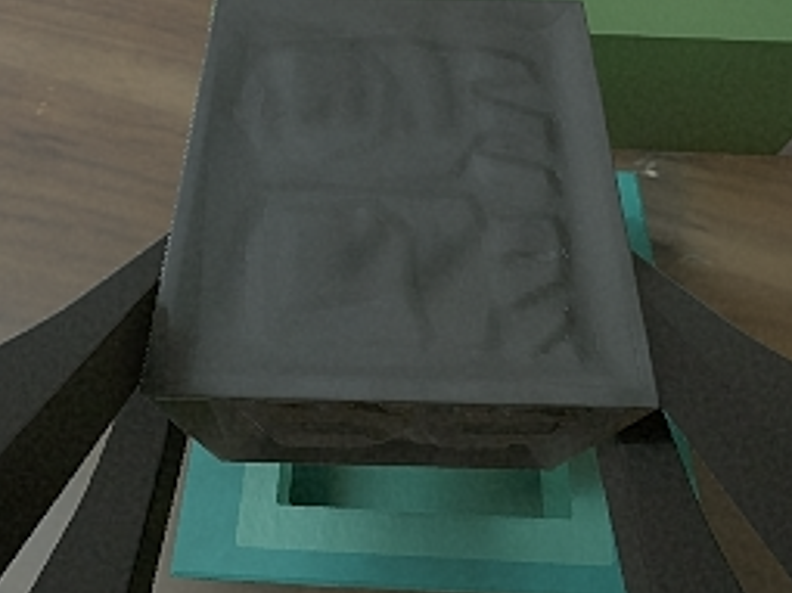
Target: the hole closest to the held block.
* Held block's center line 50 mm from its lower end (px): (398, 173)
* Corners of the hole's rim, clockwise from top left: (305, 219), (543, 230), (573, 520), (275, 504)
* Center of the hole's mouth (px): (424, 352)
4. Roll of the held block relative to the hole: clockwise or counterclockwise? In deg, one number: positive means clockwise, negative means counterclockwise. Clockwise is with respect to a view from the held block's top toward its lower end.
-1
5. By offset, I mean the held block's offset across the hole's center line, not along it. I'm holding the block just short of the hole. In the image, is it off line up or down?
up
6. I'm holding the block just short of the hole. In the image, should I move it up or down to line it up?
down
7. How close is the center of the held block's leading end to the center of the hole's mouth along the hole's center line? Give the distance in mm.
Hard to tell when looking along the axis: probably 12 to 29 mm. A look from the side would settle it.
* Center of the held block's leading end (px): (388, 293)
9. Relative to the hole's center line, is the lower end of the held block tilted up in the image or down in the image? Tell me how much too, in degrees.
Up, 1 degree
